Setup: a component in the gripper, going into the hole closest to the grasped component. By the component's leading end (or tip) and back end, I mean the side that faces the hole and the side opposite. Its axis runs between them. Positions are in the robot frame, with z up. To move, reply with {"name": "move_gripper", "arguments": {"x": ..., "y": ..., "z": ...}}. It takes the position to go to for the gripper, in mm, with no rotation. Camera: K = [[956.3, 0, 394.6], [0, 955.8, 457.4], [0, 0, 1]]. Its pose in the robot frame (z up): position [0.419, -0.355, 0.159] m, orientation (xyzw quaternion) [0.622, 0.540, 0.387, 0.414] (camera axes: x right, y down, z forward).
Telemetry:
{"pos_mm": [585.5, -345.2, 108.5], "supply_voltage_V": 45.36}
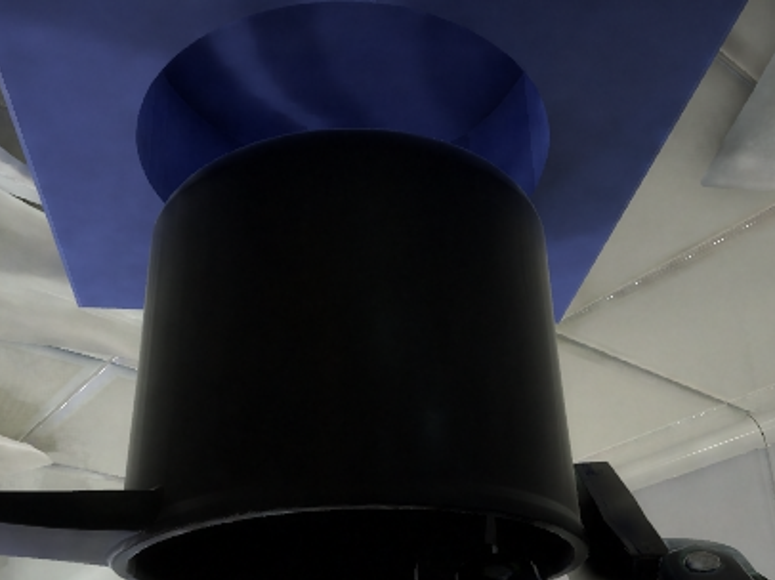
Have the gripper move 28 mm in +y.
{"name": "move_gripper", "arguments": {"x": 585.5, "y": -317.2, "z": 108.5}}
